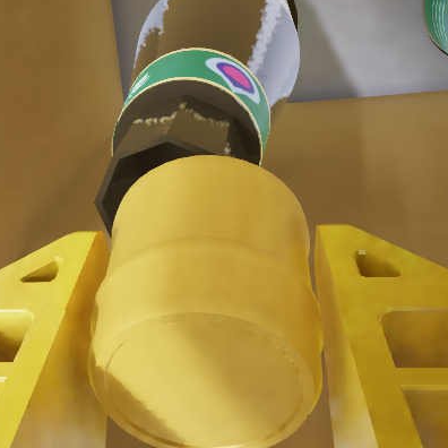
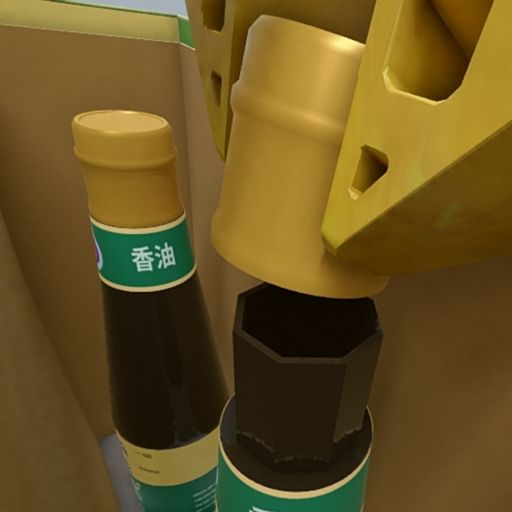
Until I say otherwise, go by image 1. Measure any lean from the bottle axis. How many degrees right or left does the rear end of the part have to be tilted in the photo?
6° left.
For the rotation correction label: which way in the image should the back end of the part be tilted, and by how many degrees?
Left, 6°
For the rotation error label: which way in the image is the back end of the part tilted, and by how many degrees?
Right, 6°
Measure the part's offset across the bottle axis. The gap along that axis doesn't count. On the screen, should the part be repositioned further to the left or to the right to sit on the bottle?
It should be repositioned further to the left.
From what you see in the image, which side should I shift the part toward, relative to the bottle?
The left
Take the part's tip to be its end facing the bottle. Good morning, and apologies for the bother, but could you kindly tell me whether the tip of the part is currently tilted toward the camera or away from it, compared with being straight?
Toward
